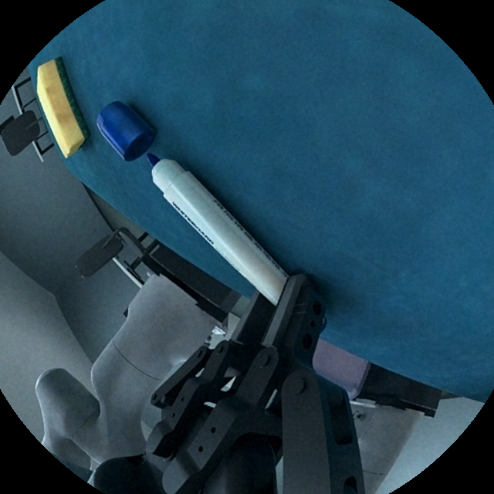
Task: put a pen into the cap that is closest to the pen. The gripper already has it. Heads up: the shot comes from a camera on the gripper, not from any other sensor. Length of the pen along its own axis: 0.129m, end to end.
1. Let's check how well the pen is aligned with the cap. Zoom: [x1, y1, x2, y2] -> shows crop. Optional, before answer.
[90, 110, 190, 210]
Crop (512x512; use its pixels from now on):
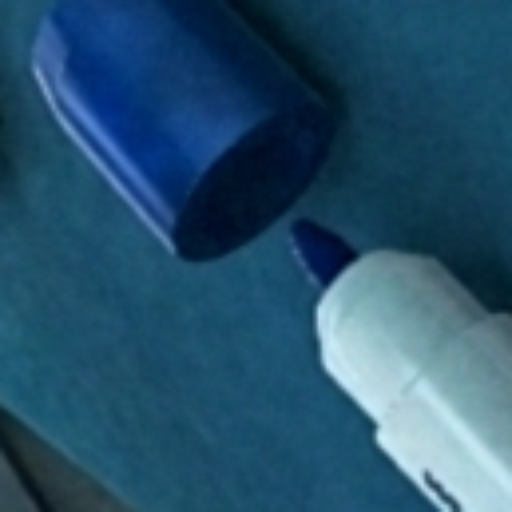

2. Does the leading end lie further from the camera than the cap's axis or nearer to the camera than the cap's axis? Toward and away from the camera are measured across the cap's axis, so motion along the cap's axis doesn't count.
Nearer
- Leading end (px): (297, 226)
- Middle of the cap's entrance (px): (257, 186)
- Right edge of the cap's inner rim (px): (313, 135)
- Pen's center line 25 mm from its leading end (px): (480, 416)
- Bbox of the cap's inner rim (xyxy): [197, 129, 315, 242]
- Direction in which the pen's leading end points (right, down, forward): [-0.67, -0.69, -0.26]
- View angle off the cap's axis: 63°

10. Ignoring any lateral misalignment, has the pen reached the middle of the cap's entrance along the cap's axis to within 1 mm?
No
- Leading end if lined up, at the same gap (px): (302, 234)
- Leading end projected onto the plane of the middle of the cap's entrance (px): (251, 177)
